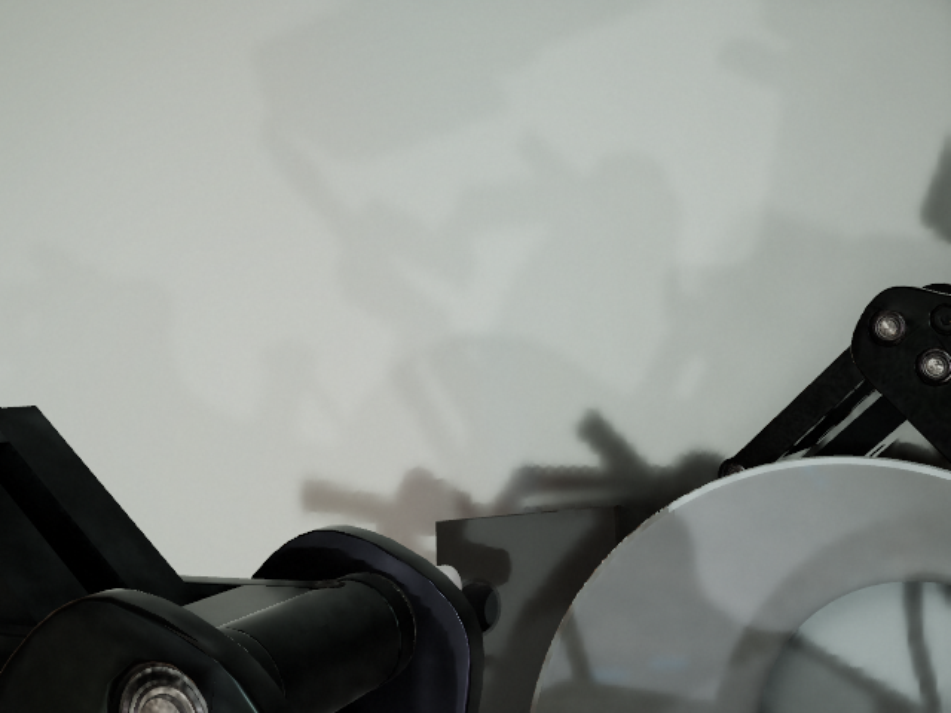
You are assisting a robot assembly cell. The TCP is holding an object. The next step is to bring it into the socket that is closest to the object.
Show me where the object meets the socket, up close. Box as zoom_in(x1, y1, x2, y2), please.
zoom_in(360, 443, 630, 713)
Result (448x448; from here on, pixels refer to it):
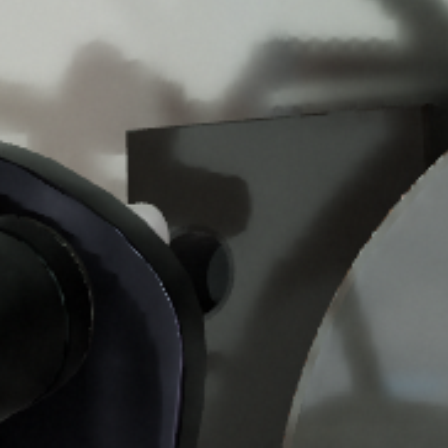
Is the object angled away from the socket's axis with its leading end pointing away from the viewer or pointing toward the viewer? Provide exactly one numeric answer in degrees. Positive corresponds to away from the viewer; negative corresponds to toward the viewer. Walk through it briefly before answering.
If it were straight, the object would be seen about 30° from end-on
It's seen about 38° from end-on
Its tail end leans 38 - 30 = 8° away from the viewer, so its leading end points toward the viewer
Answer: -8
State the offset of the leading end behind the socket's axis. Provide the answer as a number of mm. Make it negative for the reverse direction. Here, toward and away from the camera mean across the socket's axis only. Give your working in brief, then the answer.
Leading end at (142, 239), socket at (193, 274)
Gap along the axis ≈ 29.1 mm
Pushed straight in, it lands at (258, 249)
Its miss has a component of 63.7 px toward the viewer
Scale that way ≈ 7.16 px/mm
Offset = 63.7 / 7.16 = 8.9 mm
Answer: -8.9
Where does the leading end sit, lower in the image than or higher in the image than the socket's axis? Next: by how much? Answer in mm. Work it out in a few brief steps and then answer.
Leading end at (142, 239), socket at (193, 274)
Gap along the axis ≈ 29.1 mm
Pushed straight in, it lands at (258, 249)
Its miss has a component of 29.7 px toward the top of the picture
Scale that way ≈ 8.24 px/mm
Offset = 29.7 / 8.24 = 3.6 mm
Answer: higher, 3.6 mm
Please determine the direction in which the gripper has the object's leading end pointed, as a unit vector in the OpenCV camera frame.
[0.59, 0.09, 0.80]
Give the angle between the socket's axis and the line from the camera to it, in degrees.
28°
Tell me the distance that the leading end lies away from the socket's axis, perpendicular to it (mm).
9.6 mm
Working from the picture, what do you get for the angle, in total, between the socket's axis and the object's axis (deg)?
11°
